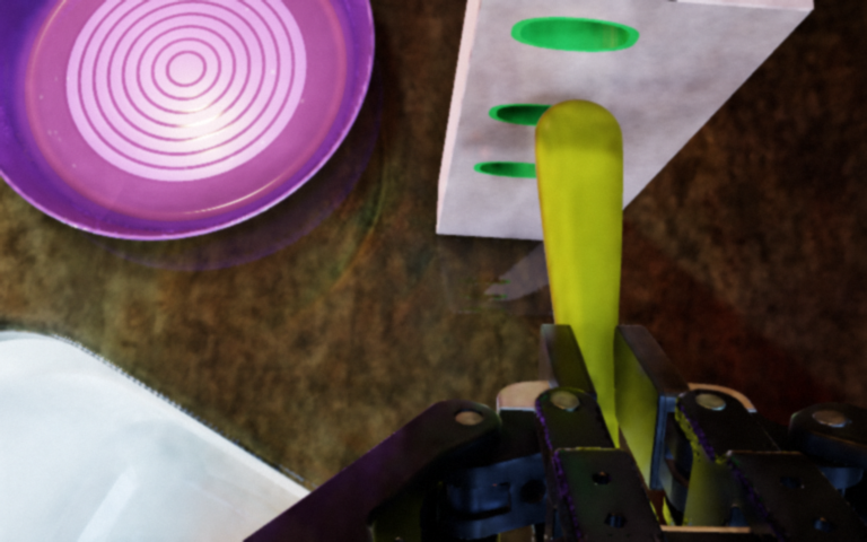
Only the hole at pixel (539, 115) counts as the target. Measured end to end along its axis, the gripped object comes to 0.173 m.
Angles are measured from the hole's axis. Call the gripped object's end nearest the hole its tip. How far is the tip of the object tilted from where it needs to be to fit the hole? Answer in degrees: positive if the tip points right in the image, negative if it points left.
-2°
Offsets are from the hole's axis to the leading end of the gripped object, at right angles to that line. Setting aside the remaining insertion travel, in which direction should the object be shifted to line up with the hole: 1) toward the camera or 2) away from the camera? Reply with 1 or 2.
2
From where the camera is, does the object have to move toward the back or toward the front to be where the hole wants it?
back
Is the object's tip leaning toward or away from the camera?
It's leaning toward the camera.
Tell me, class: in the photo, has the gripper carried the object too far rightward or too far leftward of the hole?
It has carried it too far rightward.
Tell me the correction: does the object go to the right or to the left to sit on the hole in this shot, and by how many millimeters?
To the left, 9.9 millimeters
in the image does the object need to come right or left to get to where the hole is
left
